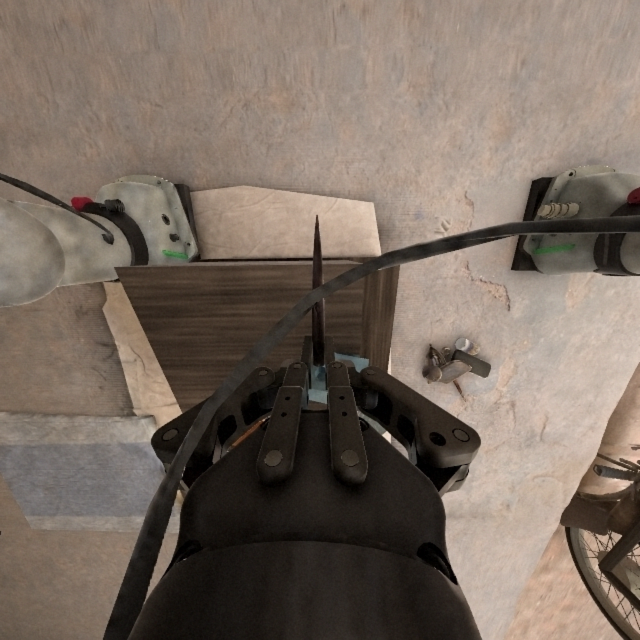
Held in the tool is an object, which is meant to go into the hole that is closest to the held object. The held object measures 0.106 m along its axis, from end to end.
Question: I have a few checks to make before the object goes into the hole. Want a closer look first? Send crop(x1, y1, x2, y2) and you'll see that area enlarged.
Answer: crop(250, 310, 370, 430)
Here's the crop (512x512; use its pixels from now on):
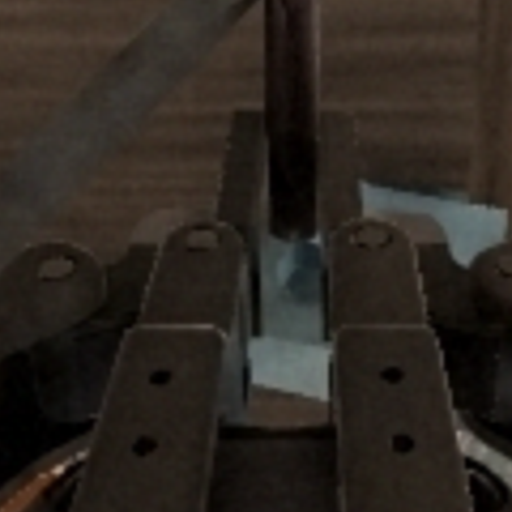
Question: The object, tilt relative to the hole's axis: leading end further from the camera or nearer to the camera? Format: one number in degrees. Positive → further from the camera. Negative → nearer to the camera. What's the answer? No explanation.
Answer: -19
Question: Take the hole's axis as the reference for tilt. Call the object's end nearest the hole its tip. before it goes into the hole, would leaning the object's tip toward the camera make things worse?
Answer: yes
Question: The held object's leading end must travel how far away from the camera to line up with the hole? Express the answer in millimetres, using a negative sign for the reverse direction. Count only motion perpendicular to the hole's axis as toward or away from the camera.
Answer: 5.1
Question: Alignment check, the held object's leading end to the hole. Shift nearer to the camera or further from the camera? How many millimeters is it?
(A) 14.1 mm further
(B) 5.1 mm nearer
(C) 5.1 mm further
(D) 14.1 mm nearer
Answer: C
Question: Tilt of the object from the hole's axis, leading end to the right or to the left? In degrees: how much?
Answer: left, 1°
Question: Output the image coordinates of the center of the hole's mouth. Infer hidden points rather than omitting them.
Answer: (313, 270)
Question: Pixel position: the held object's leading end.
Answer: (294, 224)
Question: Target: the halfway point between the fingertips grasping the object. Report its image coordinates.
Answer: (293, 157)
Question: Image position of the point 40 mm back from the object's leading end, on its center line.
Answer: (292, 36)
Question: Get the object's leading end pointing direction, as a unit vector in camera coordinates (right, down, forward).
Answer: [0.01, 0.88, 0.47]
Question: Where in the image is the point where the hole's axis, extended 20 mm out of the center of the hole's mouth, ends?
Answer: (313, 220)
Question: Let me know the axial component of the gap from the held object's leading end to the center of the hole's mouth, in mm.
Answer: 26.9 mm
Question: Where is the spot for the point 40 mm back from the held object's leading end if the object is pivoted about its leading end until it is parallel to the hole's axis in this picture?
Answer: (289, 87)
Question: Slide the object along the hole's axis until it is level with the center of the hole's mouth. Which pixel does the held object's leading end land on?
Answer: (296, 293)
